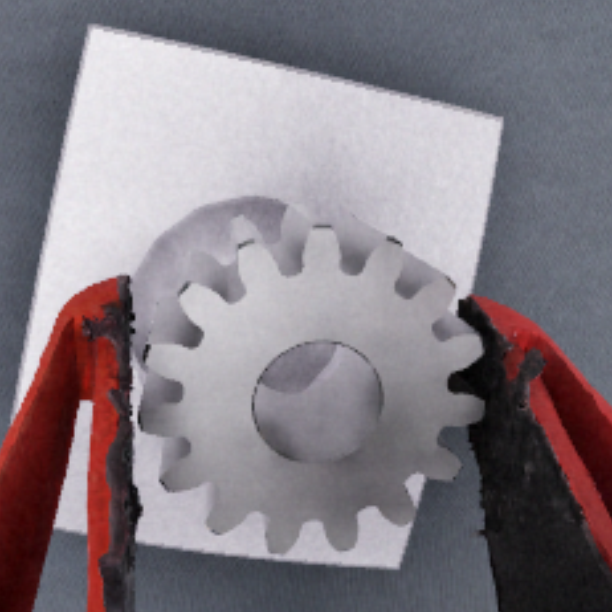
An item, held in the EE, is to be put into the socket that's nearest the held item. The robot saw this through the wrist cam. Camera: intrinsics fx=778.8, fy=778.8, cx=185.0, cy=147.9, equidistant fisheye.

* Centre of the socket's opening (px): [251, 321]
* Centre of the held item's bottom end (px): [294, 345]
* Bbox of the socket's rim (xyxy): [124, 195, 370, 439]
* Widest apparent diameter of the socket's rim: 250 px
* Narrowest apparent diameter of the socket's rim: 239 px
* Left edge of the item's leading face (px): [150, 345]
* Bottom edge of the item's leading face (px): [289, 474]
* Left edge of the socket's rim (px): [123, 324]
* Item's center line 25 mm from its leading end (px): [317, 402]
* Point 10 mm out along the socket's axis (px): [261, 333]
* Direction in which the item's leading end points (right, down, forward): [0.02, -0.02, 1.00]
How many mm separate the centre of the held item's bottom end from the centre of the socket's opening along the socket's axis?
Unclear when looking along the axis: roughly 18 to 33 mm. A look from the side would help.
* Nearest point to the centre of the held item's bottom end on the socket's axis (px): [279, 352]
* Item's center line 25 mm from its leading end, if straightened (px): [341, 390]
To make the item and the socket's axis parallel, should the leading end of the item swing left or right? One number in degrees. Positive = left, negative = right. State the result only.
+6
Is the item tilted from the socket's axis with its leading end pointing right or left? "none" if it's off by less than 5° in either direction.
Right
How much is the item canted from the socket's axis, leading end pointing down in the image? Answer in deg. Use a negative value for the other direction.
-3
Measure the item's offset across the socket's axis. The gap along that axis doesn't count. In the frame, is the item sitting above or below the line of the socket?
Above
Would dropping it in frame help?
Yes
